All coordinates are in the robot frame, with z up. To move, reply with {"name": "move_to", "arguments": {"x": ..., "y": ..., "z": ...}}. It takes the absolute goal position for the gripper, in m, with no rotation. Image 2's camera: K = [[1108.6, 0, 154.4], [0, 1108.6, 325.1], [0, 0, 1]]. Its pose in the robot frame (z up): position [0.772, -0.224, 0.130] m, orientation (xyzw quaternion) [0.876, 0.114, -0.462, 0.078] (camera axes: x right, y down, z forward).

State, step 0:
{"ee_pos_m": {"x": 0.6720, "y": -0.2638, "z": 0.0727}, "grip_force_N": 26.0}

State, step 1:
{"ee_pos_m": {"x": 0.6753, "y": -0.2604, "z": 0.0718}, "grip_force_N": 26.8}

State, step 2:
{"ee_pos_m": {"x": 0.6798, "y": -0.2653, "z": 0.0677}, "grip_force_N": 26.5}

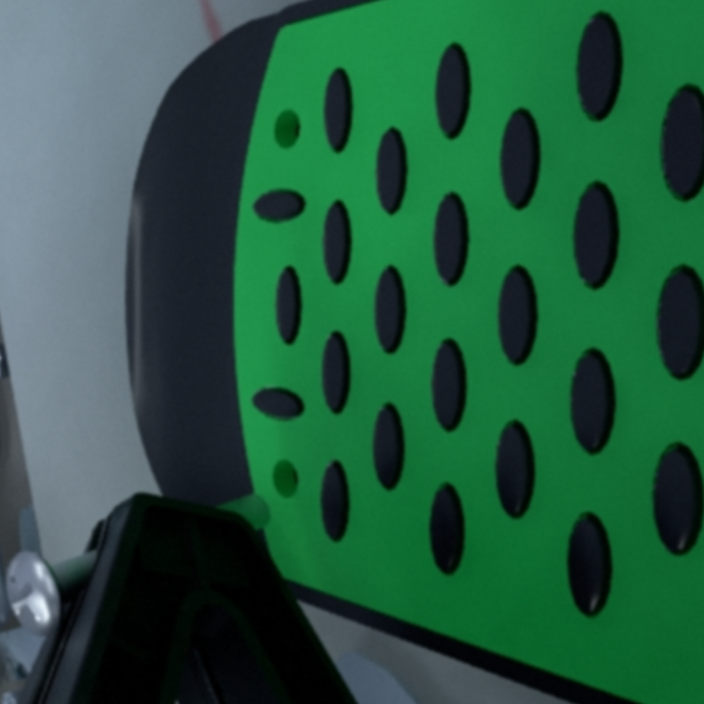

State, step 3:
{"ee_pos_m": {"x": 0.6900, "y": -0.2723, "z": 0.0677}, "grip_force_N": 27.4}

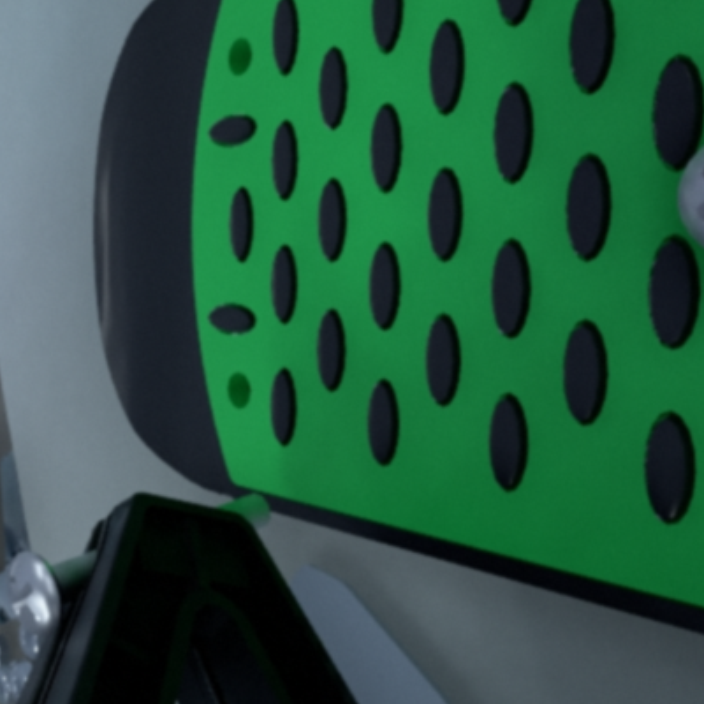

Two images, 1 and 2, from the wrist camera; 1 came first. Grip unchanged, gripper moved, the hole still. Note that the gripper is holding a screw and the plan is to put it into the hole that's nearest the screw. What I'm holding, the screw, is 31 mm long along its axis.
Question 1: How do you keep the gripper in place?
{"name": "move_to", "arguments": {"x": 0.6900, "y": -0.2723, "z": 0.0677}}

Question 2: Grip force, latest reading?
27.4 N

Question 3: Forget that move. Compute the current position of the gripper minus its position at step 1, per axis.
{"x": 0.0147, "y": -0.0119, "z": -0.0041}
